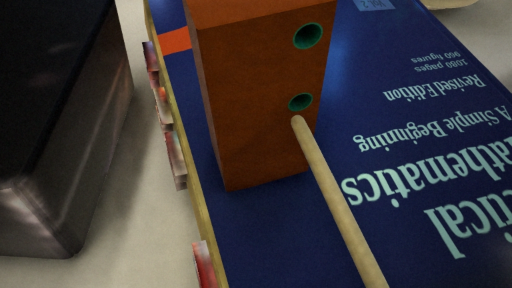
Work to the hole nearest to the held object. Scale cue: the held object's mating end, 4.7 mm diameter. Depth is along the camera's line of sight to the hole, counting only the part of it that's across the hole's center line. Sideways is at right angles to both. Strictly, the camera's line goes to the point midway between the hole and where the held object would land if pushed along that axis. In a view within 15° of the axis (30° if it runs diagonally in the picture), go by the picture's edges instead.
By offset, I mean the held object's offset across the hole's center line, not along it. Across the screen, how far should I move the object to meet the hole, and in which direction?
3.5 mm to the right

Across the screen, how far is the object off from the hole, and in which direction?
3.5 mm to the left

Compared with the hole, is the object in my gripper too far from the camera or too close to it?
It's too far from the camera.
